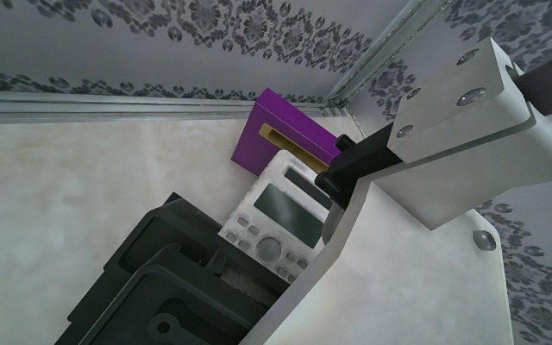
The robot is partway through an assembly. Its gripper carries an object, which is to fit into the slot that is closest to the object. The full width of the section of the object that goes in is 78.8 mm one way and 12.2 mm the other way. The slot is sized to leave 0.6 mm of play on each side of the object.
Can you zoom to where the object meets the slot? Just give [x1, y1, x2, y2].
[210, 90, 450, 330]
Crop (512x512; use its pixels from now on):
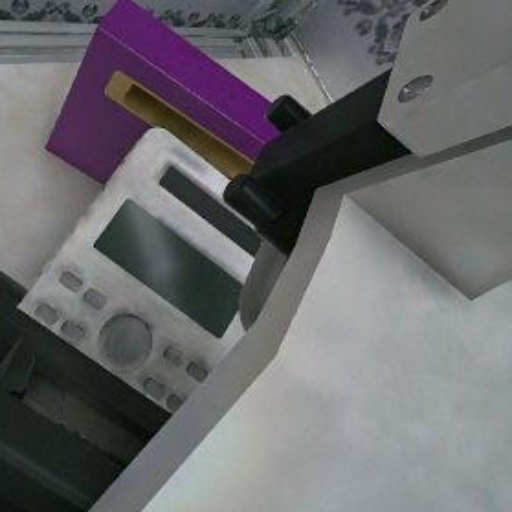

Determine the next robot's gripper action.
Tilt the object's rear end 15° to the right and 18° nearer to the camera, pivoting on its leading end. Shift the object 12 mm to the left and 8 mm nearer to the camera. Then push it straight in.
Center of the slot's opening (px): (207,147)
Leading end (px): (226,182)
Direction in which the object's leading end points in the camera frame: [0.58, -0.79, 0.20]
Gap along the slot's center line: 8 mm
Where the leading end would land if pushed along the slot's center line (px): (231,167)
